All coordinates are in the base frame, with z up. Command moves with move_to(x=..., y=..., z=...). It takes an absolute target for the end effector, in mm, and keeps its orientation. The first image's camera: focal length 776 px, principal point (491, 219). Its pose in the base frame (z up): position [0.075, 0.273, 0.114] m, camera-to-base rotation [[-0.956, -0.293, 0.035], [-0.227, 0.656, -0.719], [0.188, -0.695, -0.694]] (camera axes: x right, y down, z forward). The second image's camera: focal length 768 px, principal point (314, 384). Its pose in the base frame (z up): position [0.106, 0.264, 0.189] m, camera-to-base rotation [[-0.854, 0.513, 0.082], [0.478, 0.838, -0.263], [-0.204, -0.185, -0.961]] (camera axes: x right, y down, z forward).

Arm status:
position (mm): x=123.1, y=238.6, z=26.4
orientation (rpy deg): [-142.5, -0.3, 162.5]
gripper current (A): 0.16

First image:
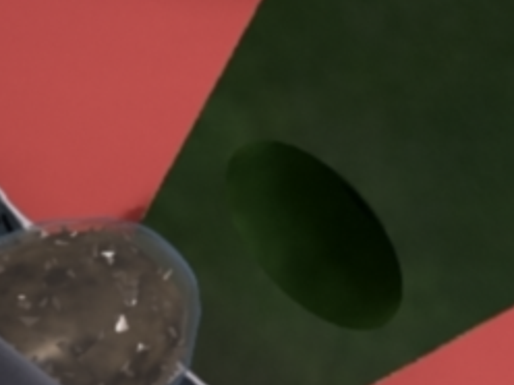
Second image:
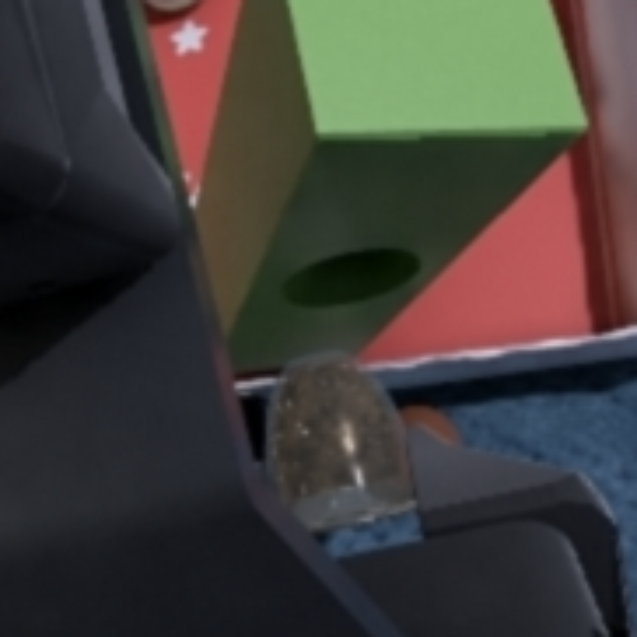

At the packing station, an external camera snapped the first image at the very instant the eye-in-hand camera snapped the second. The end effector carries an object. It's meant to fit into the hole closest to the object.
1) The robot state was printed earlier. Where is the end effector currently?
x=123.1, y=238.6, z=26.4
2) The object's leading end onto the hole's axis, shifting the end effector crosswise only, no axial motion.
move_to(x=113.1, y=241.9, z=25.0)
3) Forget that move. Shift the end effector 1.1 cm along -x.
move_to(x=112.1, y=238.6, z=26.4)
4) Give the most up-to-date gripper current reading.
0.16 A
